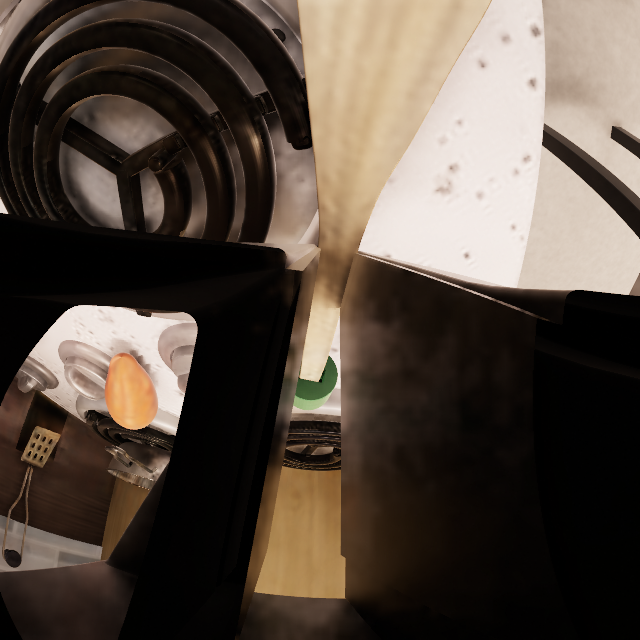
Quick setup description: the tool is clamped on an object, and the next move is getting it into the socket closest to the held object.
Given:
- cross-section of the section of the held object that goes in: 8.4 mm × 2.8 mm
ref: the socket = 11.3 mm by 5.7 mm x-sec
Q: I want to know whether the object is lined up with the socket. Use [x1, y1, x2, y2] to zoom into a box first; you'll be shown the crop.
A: [240, 320, 340, 420]
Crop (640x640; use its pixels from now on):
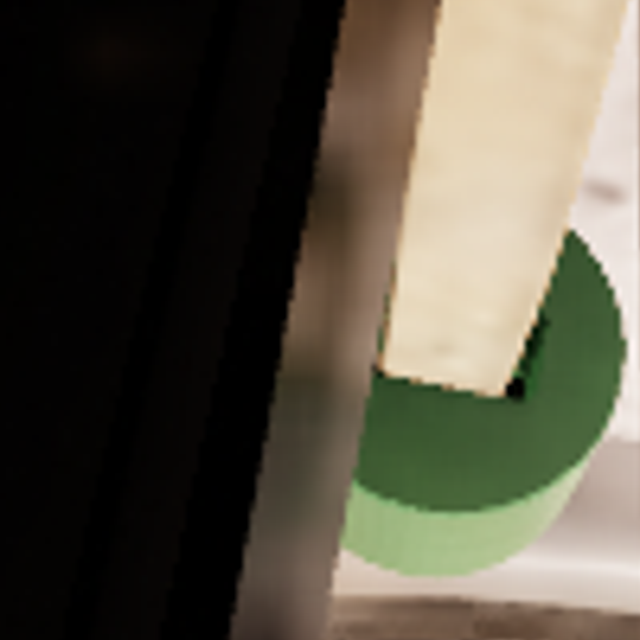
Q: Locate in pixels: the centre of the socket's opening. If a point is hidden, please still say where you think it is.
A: (452, 343)
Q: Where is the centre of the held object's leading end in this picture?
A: (445, 364)
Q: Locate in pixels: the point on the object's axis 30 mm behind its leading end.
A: (505, 76)
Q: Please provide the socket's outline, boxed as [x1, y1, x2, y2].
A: [353, 282, 550, 403]
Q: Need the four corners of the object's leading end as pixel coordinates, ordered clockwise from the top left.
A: (386, 331), (512, 357), (504, 398), (377, 371)
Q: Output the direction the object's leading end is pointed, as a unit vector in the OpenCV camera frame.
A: [-0.12, 0.60, 0.79]
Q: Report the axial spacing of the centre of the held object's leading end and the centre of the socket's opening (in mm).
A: 4.1 mm
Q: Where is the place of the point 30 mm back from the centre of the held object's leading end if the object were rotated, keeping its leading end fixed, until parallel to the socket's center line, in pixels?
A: (481, 196)
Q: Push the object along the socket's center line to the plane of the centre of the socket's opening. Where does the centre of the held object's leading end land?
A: (441, 381)
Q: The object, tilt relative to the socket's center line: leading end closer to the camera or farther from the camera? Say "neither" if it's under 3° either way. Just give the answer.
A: closer
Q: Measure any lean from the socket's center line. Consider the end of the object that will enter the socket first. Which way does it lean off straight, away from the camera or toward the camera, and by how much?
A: Toward the camera, 12°
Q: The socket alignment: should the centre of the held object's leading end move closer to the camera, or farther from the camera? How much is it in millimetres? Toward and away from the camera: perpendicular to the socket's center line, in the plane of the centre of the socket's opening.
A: farther, 2.6 mm
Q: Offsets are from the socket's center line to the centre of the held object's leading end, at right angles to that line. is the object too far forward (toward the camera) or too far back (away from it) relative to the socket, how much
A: too far forward, 2.6 mm
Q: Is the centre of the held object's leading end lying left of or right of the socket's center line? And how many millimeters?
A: left, 0.1 mm
